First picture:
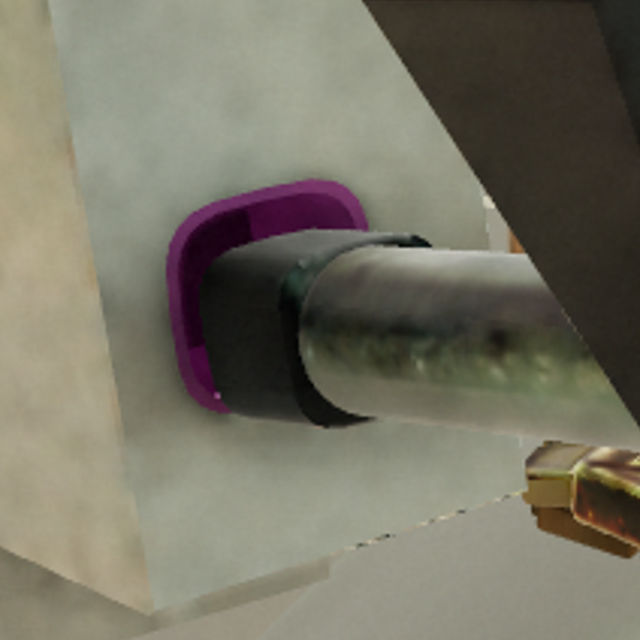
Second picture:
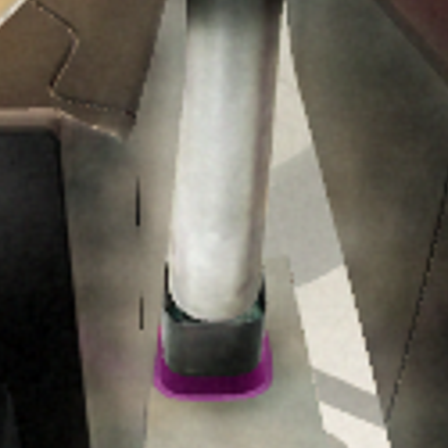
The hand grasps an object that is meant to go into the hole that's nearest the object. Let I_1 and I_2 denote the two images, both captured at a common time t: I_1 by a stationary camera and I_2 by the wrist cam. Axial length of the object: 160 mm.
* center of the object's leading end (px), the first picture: (281, 322)
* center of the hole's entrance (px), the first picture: (274, 295)
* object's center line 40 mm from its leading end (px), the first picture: (553, 347)
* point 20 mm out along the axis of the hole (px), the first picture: (404, 335)
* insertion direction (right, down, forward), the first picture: [-0.48, -0.10, 0.87]
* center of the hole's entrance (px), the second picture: (211, 357)
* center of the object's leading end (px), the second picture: (211, 344)
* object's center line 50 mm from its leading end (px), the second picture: (222, 97)
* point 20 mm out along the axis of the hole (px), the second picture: (216, 263)
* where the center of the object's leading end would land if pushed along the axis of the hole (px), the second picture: (211, 347)
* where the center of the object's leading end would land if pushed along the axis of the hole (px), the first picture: (276, 320)
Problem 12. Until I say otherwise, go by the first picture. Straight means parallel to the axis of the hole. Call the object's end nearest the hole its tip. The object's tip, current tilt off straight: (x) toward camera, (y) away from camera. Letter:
y
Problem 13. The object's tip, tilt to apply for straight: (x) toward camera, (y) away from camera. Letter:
x
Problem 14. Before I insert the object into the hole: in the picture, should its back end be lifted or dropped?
Dropped
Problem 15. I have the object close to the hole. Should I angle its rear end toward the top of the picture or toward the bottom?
Bottom
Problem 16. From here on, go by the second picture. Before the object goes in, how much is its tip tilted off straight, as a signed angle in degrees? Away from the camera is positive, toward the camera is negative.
+6°
